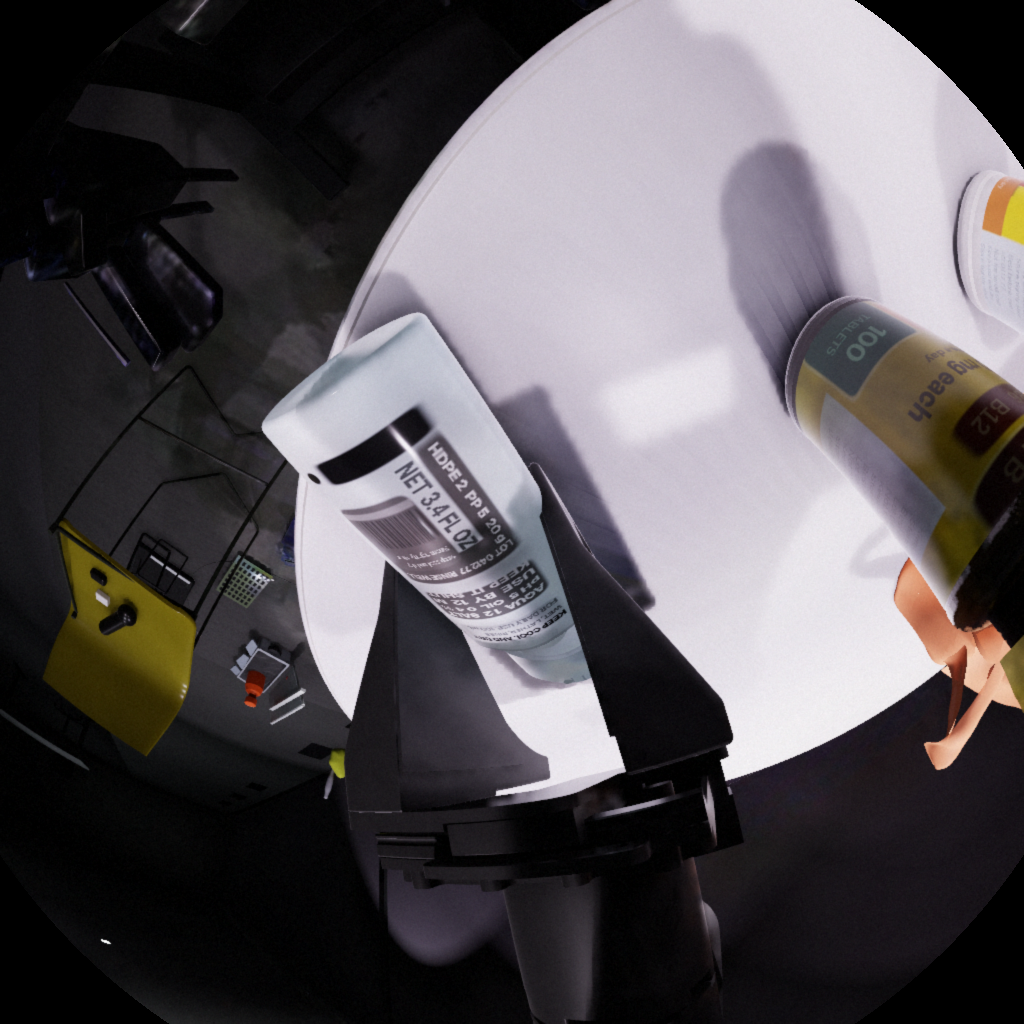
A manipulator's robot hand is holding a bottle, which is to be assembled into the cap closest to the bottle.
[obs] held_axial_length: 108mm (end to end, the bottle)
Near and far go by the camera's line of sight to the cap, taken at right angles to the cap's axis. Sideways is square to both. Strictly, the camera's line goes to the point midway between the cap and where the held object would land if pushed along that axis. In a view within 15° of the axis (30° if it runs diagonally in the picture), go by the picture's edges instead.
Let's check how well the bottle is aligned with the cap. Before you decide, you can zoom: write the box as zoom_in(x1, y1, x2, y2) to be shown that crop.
zoom_in(410, 510, 650, 750)
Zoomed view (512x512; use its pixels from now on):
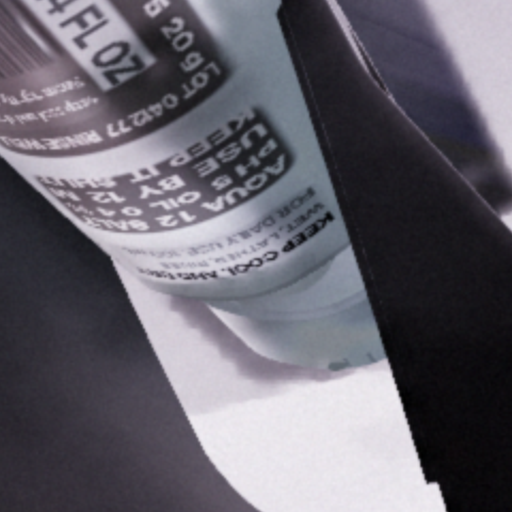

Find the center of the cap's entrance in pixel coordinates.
(317, 236)

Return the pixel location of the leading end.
(289, 247)

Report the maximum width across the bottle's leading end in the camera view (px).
109 px

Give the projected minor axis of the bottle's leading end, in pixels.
87 px

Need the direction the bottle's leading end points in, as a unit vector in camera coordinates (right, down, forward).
[0.45, 0.64, 0.62]

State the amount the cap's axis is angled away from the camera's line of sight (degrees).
37 degrees

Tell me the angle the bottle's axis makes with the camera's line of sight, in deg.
37 degrees

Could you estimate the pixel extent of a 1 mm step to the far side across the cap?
4.8

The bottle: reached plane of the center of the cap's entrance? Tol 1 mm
Yes

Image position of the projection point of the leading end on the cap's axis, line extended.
(316, 235)

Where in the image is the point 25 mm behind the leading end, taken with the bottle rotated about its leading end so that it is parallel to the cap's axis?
(224, 165)

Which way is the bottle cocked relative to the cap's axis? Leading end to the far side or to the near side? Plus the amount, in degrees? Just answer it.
Far side, 1 degree
